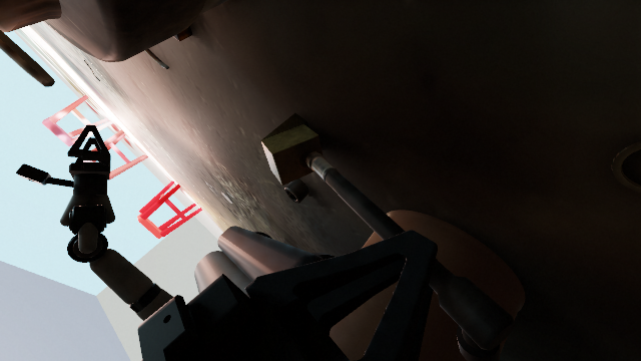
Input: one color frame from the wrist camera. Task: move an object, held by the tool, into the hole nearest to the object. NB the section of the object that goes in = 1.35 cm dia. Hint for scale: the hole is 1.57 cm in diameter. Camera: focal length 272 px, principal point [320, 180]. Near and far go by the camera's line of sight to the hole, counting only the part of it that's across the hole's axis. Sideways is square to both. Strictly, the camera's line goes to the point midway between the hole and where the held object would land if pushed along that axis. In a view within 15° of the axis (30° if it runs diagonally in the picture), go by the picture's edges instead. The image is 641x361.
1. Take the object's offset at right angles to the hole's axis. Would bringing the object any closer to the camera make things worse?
No
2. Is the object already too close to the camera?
No
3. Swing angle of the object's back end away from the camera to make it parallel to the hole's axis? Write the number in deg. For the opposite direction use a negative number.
0
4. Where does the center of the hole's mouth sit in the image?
[308, 158]
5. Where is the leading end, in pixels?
[313, 158]
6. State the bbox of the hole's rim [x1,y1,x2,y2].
[299, 149, 317, 168]
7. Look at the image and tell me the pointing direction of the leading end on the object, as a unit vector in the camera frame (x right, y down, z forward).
[-0.45, -0.46, 0.77]
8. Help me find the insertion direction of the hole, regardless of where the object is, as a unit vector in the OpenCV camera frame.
[-0.45, -0.46, 0.76]
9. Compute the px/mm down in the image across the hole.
1.3
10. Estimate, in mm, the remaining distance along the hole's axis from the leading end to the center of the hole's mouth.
1.8 mm
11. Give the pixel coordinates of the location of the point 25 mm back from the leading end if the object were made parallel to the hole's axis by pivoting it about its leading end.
[328, 172]
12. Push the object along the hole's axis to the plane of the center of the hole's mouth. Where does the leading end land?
[312, 157]
